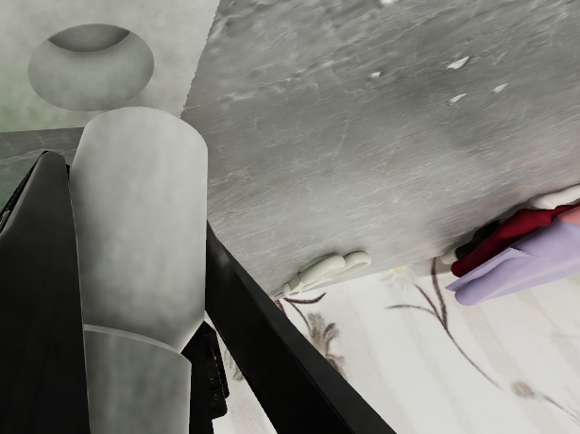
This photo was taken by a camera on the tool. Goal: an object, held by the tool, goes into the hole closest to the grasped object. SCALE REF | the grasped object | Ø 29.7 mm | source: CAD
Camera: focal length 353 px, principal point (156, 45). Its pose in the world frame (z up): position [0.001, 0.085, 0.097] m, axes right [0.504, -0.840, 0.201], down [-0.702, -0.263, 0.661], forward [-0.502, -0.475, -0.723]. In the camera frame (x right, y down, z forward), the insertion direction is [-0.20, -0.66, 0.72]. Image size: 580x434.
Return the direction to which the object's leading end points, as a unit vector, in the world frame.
[0.14, -0.29, -0.95]
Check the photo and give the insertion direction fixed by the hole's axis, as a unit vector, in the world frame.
[0.00, 0.00, -1.00]
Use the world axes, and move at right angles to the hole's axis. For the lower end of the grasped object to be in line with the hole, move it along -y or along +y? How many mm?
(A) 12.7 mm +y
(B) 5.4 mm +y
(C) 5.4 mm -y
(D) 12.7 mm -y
A
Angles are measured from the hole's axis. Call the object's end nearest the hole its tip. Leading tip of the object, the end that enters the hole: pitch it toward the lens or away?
Toward the lens
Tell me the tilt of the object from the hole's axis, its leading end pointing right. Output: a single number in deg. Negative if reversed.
19
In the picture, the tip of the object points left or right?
right
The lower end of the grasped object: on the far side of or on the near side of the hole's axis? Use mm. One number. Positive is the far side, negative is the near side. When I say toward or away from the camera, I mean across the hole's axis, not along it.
7.8
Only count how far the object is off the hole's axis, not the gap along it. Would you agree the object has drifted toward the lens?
No
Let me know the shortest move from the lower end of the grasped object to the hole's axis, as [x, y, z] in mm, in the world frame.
[1.2, 12.7, 0.0]
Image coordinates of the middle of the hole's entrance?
(93, 72)
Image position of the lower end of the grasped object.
(145, 141)
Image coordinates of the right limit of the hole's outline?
(154, 62)
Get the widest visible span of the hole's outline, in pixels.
127 px
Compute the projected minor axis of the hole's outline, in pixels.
87 px
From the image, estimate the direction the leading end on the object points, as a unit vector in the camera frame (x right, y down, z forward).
[0.13, -0.64, 0.75]
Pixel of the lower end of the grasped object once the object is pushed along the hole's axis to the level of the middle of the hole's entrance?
(133, 85)
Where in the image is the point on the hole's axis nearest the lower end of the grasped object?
(99, 131)
